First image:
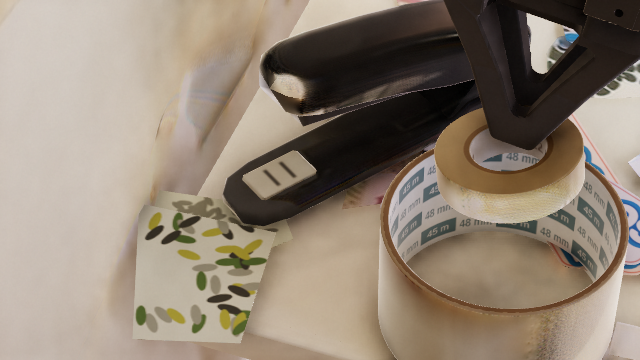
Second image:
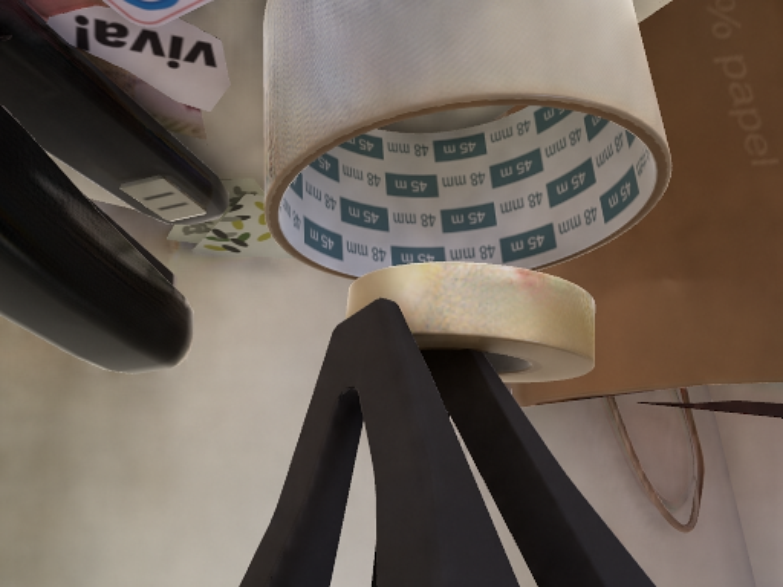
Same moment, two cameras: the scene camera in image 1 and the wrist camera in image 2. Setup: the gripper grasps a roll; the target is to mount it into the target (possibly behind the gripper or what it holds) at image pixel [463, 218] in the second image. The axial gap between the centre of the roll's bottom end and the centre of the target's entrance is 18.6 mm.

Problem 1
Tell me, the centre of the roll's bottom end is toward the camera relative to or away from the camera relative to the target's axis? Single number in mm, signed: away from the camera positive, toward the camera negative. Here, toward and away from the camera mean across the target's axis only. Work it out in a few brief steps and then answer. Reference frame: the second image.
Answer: The second image: leading end at [469, 300], target at [463, 218]
The first image: leading end at [510, 177], target at [504, 220]
Let g be the gap along the axis, d the offset away from the second image's camera, and s the offset to the right in the second image
s ≈ -0.9 mm
In the second image it looks 16.0 mm out along the axis: 0.9 g + 0.43 d = 16.0
In the first image it looks 0.8 mm across the axis (right is positive): -0.81 d + 0.59 s = 0.8
Solving: g = 18.6 mm, d = -1.6 mm
=> -1.6

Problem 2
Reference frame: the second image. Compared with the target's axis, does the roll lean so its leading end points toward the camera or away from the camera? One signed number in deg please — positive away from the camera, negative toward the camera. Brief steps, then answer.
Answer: Leading end at [469, 300]
10 mm back along its center line: [466, 350]
If it were straight, that would be at [474, 349]
The difference has a component of 0.6 px away from the camera
At about 1.29 px/mm, that's 0.6 / 1.29 = 0.5 mm
Its rear end leans asin(0.5 / 10) = 3° that way, so its leading end points toward the camera
=> -3

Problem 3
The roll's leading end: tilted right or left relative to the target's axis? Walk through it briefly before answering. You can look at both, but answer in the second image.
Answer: Leading end at [469, 300]
10 mm back along its center line: [466, 350]
If it were straight, that would be at [474, 349]
The difference has a component of 8.8 px left
At about 5.26 px/mm, that's 8.8 / 5.26 = 1.7 mm
Its rear end leans asin(1.7 / 10) = 10° that way, so its leading end points right
=> Right
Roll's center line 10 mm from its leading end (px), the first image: [508, 152]
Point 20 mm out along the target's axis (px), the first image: [508, 177]
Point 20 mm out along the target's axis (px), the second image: [474, 309]
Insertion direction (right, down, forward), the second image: [-0.07, -0.94, 0.34]
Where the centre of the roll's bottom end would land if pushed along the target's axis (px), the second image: [459, 215]
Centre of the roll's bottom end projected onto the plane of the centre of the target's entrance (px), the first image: [506, 216]

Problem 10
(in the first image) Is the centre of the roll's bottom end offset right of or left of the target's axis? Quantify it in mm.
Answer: Right, 0.7 mm

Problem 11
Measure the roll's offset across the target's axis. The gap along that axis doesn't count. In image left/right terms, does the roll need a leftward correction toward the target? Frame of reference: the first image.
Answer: Yes
